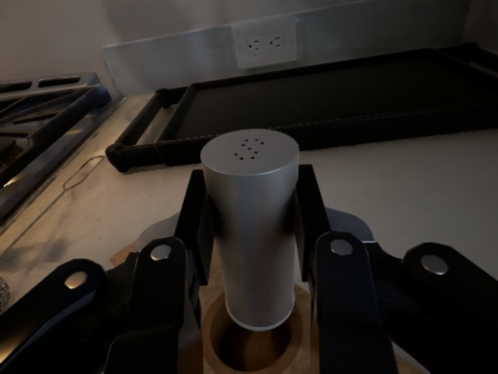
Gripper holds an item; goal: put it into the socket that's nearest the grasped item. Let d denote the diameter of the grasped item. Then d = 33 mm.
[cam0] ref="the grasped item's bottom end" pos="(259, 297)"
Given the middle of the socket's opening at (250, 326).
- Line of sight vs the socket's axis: 29.0 degrees
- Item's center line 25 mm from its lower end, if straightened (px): (252, 264)
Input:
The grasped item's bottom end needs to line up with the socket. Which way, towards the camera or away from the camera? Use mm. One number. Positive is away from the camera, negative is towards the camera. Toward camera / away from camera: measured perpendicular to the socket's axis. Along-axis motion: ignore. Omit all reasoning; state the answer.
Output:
-8.3
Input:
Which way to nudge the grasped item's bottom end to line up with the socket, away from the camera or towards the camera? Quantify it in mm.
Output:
8.3 mm towards
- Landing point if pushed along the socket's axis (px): (261, 306)
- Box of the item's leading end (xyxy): [225, 270, 294, 331]
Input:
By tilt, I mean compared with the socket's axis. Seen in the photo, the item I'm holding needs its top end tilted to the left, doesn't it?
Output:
Yes
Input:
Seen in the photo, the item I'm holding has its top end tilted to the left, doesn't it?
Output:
No
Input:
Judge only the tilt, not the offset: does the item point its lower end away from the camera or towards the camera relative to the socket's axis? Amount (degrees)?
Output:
0.7 degrees towards
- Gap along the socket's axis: 7.1 mm
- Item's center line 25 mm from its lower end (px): (257, 262)
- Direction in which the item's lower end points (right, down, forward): [0.06, 0.82, 0.57]
